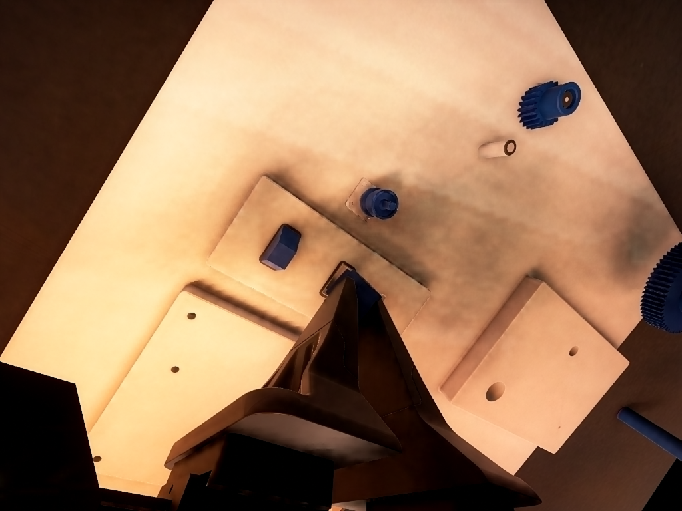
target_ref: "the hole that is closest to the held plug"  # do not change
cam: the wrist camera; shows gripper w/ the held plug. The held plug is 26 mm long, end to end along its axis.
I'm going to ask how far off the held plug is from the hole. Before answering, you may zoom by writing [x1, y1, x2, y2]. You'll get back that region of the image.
[290, 230, 390, 330]
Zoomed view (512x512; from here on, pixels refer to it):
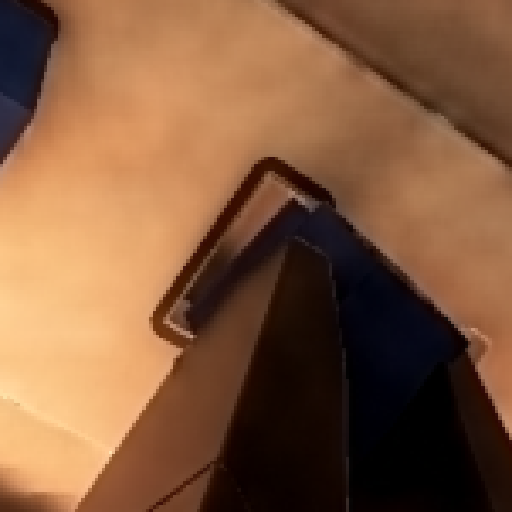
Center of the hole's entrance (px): (256, 271)
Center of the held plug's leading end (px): (264, 277)
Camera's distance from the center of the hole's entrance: 14.3 cm
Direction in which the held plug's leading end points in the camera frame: [-0.25, -0.27, 0.93]
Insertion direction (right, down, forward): [-0.26, -0.26, 0.93]
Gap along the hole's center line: 4 mm
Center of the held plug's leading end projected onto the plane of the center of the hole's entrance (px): (255, 265)
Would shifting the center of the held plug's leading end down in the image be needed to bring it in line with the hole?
Yes
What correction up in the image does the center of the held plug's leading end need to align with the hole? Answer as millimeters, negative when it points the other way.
-1
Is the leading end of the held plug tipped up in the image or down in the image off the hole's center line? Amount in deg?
0°
